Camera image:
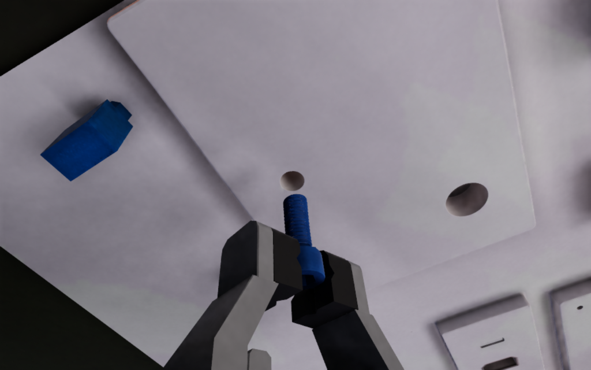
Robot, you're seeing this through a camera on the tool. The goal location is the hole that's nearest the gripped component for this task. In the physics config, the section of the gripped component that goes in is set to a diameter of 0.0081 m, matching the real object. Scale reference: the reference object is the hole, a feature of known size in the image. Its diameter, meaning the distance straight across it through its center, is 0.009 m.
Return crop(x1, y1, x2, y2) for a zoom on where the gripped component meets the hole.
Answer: crop(150, 120, 370, 340)
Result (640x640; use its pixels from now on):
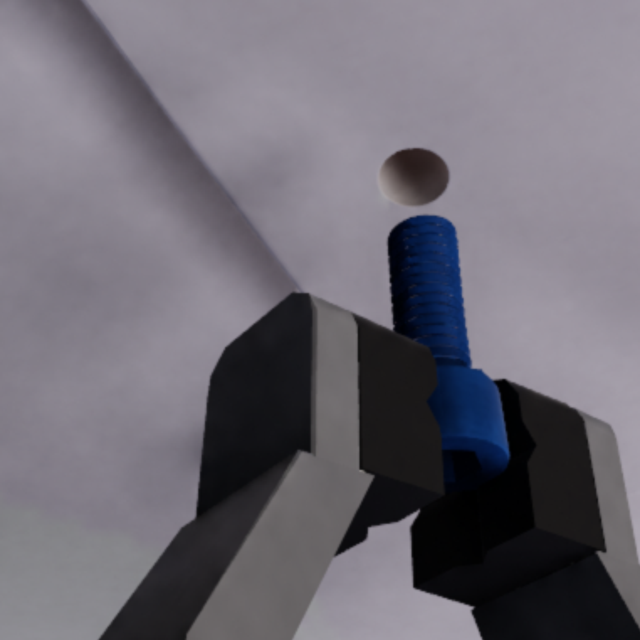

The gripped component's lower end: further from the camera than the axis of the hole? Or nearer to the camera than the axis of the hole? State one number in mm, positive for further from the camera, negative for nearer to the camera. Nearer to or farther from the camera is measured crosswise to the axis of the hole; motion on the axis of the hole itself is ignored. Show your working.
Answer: Leading end at (421, 236), hole at (413, 178)
Gap along the axis ≈ 21.2 mm
Pushed straight in, it lands at (411, 135)
Its miss has a component of 43.0 px nearer to the camera
Scale that way ≈ 6.46 px/mm
Offset = 43.0 / 6.46 = 6.7 mm
Answer: -6.7

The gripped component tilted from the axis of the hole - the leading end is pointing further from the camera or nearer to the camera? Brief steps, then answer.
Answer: If it were straight, the gripped component would be seen about 37° from end-on
It's seen about 53° from end-on
Its rear end leans 53 - 37 = 16° further from the camera, so its leading end points nearer to the camera
Answer: Nearer

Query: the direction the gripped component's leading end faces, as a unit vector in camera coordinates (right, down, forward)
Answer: [-0.08, -0.77, 0.63]

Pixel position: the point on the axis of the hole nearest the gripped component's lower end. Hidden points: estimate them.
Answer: (424, 281)

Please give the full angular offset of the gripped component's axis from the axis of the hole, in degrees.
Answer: 16
